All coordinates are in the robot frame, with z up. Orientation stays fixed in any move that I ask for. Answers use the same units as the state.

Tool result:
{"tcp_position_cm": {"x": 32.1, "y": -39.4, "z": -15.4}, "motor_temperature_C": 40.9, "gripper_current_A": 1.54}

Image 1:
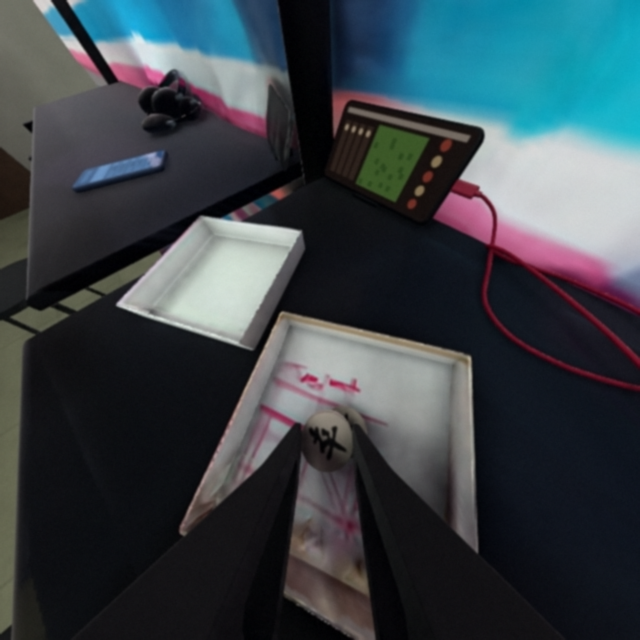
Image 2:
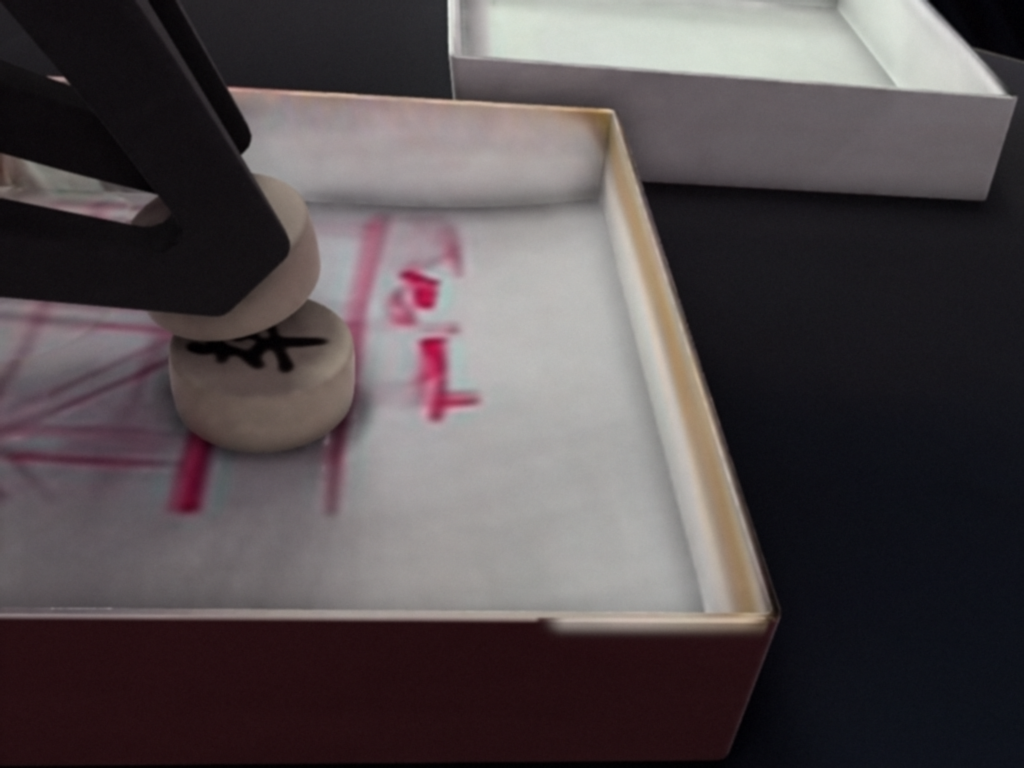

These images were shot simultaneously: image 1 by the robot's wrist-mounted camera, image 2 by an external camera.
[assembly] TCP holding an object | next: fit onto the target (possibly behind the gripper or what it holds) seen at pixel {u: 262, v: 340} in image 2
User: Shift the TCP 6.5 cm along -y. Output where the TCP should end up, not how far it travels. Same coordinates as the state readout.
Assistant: {"x": 32.1, "y": -45.9, "z": -15.4}
